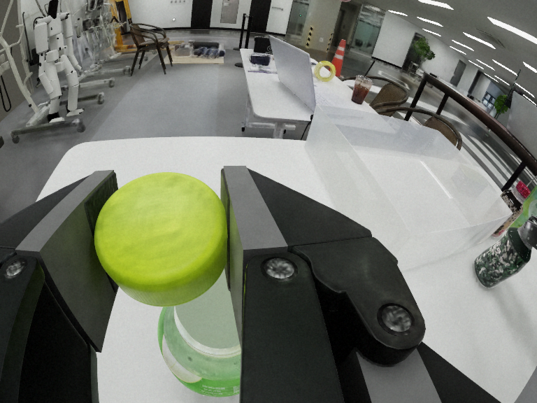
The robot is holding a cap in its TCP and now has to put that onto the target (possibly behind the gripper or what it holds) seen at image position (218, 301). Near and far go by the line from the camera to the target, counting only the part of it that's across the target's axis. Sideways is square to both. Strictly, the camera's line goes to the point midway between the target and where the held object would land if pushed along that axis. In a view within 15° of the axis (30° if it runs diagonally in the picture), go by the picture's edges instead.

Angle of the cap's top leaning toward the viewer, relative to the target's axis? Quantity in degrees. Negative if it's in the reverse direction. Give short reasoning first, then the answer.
If it were straight, the cap would be seen about 34° from end-on
It's seen about 33° from end-on
Its top leans 34 - 33 = 1° toward the viewer, so its bottom points away from the viewer
So: 1
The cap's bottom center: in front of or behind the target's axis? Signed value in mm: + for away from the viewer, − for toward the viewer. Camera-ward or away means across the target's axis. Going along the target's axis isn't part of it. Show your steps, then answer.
Bottom at (166, 246), target at (218, 301)
Gap along the axis ≈ 18.0 mm
Pushed straight on, it lands at (177, 277)
Its miss has a component of 32.5 px away from the viewer
Scale that way ≈ 3.07 px/mm
Offset = 32.5 / 3.07 = 10.6 mm
So: 10.6
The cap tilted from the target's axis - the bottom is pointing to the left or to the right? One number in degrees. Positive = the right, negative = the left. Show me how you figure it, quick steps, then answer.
Bottom at (166, 246)
10 mm back along its center line: (157, 221)
If it were straight, that would be at (157, 220)
The difference has a component of 0.8 px to the left
At about 4.57 px/mm, that's 0.8 / 4.57 = 0.2 mm
Its top leans asin(0.2 / 10) = 1° that way, so its bottom points to the right
So: 1
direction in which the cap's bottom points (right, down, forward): [-0.16, 0.66, 0.74]
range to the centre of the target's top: 7.0 cm
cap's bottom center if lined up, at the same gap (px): (217, 275)
